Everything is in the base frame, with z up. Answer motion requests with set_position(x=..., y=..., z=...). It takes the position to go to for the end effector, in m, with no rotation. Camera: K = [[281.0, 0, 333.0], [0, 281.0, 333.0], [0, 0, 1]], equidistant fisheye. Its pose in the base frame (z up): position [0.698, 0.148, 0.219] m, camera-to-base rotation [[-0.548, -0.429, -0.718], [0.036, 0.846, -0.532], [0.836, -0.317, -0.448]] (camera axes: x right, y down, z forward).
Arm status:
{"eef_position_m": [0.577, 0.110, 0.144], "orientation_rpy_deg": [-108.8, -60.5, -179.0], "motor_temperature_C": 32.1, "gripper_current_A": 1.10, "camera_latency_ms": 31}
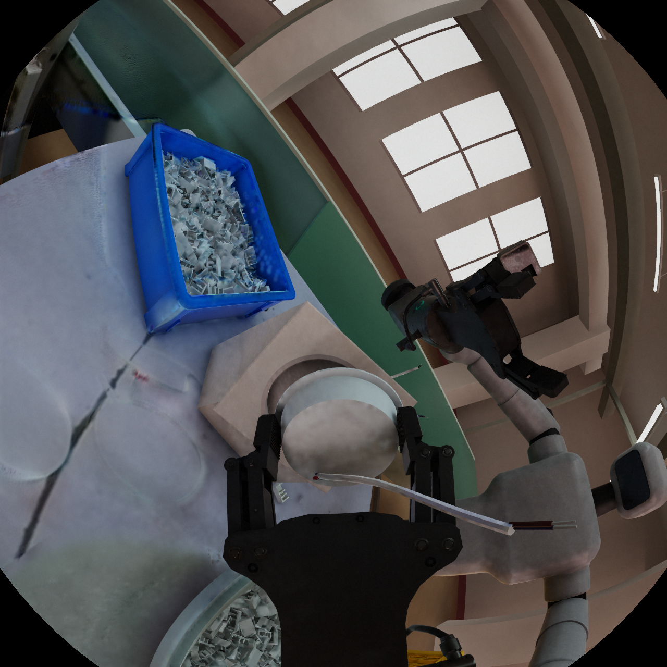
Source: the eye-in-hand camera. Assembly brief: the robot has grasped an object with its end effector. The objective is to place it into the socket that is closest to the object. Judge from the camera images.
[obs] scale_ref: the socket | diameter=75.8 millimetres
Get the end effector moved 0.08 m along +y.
set_position(x=0.577, y=0.190, z=0.144)
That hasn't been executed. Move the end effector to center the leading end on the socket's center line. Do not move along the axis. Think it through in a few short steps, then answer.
Now at [0.577, 0.110, 0.144]
Move by [0.002, 0.006, -0.010]
x: 0.577 + 0.002 = 0.579
y: 0.110 + 0.006 = 0.116
z: 0.144 - 0.010 = 0.134
Answer: set_position(x=0.579, y=0.116, z=0.134)
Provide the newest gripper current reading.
1.10 A
